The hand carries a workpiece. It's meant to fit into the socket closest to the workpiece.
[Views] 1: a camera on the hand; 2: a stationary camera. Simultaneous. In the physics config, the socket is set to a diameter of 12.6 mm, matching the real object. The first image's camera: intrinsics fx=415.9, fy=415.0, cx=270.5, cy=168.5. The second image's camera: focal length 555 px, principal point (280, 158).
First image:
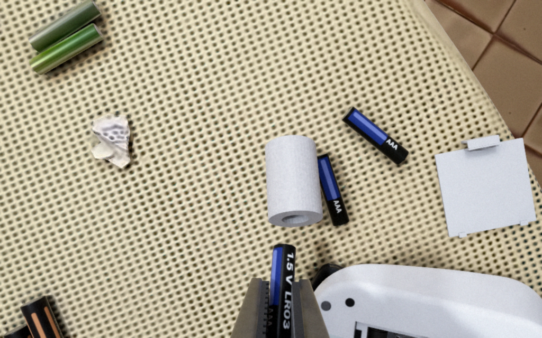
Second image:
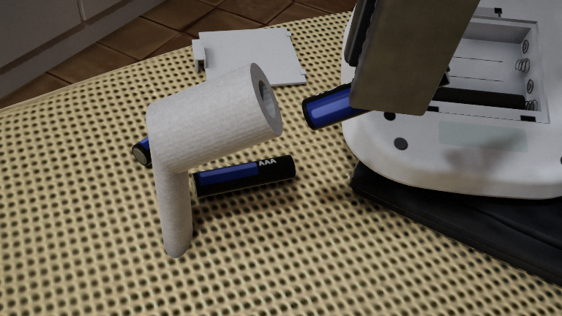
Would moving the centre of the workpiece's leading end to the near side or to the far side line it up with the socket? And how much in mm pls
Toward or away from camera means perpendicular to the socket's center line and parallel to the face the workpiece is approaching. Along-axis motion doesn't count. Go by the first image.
near side, 7.3 mm
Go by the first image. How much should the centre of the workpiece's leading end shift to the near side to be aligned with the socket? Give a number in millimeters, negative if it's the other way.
7.3
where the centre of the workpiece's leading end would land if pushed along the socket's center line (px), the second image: (277, 126)
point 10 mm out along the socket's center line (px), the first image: (297, 241)
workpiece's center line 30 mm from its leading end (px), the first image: (280, 314)
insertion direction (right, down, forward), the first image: [-0.05, -0.91, 0.41]
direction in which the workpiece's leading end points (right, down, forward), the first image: [0.08, -0.86, 0.50]
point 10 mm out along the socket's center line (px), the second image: (296, 87)
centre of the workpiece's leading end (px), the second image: (308, 115)
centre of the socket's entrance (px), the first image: (295, 219)
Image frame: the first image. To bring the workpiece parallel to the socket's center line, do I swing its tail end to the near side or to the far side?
far side
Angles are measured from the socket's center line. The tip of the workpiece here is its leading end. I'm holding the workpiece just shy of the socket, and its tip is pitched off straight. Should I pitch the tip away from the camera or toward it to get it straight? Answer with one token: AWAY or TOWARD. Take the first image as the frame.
TOWARD
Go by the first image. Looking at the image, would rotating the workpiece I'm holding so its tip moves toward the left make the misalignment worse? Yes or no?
No
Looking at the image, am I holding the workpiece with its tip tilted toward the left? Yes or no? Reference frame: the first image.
No
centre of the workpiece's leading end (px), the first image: (284, 246)
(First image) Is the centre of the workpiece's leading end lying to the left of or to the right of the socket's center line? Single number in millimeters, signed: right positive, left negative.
-5.8
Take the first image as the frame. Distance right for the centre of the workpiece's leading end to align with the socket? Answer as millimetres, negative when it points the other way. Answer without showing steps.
5.8
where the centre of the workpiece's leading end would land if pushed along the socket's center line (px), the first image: (283, 224)
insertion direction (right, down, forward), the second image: [-0.91, 0.32, 0.25]
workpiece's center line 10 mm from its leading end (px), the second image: (337, 104)
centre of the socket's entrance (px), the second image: (267, 99)
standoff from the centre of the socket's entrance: 10.4 mm
